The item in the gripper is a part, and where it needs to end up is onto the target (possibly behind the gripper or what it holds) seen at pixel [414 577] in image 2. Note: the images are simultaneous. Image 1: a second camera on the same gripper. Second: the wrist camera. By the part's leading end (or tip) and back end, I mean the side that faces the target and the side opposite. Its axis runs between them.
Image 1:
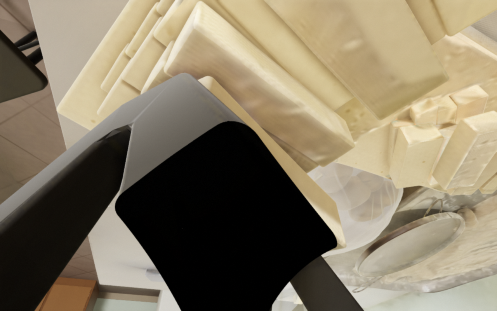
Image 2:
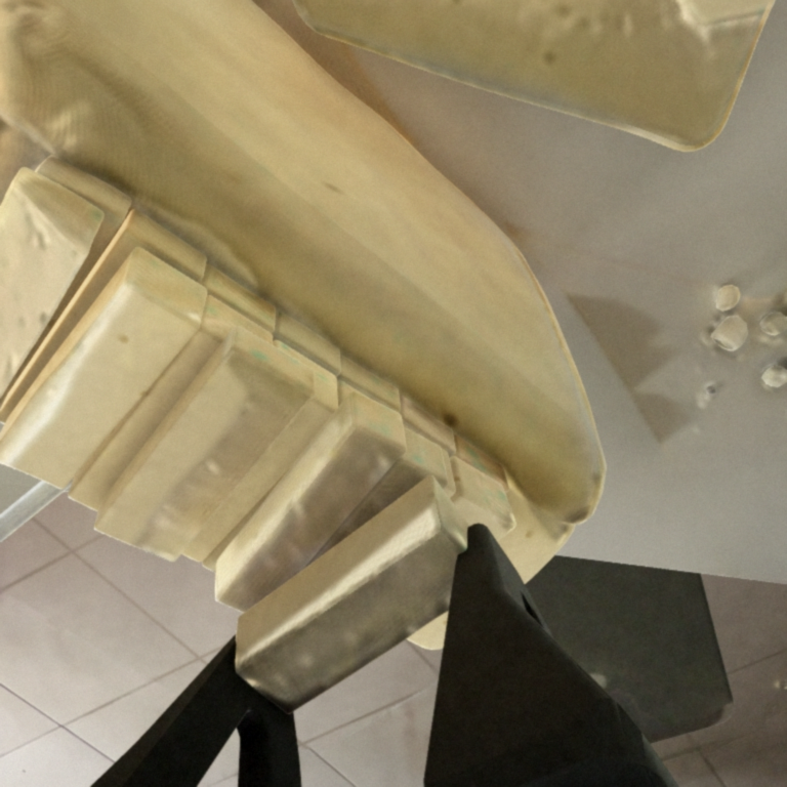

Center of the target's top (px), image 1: [181, 143]
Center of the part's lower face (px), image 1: [253, 163]
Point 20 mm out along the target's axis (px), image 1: [168, 196]
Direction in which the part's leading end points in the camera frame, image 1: [0.02, -0.72, 0.69]
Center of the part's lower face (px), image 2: [353, 575]
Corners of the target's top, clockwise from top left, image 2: [317, 625], [464, 492], [519, 526], [372, 652]
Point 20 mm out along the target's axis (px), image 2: [425, 652]
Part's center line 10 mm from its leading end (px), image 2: [355, 619]
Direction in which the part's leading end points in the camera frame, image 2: [-0.07, -0.58, 0.81]
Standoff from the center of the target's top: 18.9 mm
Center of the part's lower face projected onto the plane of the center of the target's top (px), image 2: [349, 506]
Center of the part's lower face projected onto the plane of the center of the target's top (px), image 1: [252, 113]
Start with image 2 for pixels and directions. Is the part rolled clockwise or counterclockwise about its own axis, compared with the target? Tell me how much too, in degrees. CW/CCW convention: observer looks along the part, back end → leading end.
Clockwise, 6.6°
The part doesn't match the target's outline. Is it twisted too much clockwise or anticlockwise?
clockwise
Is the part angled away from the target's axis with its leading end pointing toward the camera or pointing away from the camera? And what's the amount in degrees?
Toward, 1.3°
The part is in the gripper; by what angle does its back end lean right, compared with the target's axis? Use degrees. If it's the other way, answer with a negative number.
-0.7
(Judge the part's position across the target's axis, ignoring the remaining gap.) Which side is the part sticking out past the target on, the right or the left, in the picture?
left
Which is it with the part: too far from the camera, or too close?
Too close to the camera, 22.2 mm.
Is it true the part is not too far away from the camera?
Yes
